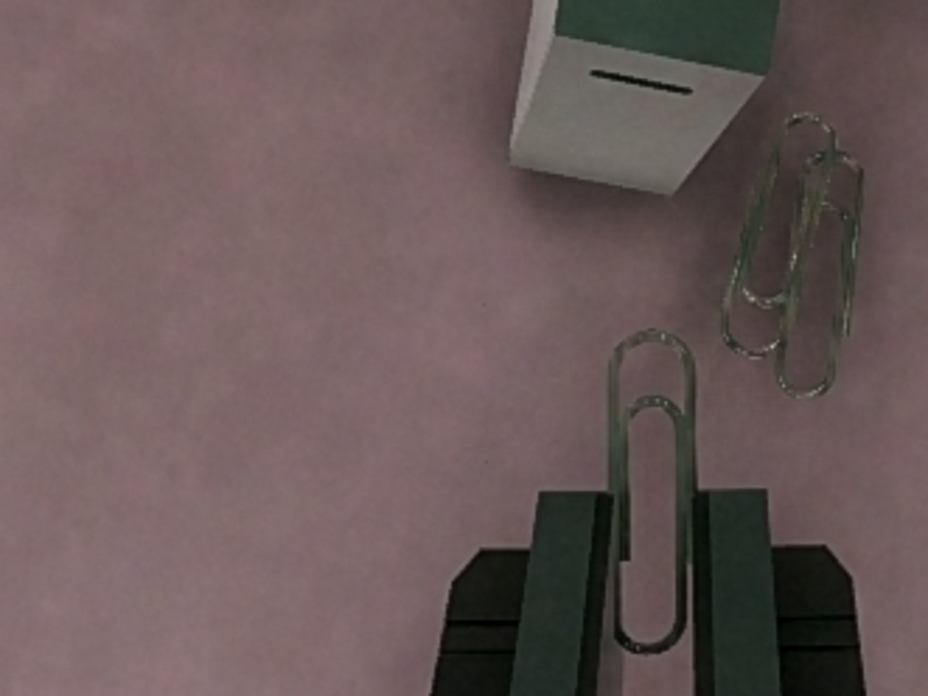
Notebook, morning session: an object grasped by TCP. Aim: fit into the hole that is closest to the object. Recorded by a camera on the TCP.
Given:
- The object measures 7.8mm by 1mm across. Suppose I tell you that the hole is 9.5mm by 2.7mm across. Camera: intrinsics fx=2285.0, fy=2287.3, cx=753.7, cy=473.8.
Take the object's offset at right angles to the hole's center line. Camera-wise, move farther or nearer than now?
Farther

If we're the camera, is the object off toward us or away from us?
toward us

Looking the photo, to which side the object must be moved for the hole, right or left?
Left

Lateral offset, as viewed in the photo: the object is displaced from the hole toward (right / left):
Right

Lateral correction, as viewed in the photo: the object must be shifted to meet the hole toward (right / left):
Left

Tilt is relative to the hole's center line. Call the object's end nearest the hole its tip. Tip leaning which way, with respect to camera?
Away from the camera.

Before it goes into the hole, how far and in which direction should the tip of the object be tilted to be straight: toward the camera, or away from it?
4° toward the camera

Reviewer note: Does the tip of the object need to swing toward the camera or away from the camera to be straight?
The tip needs to swing 4° toward the camera.

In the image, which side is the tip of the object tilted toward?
Left

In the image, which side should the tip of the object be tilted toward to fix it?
Right
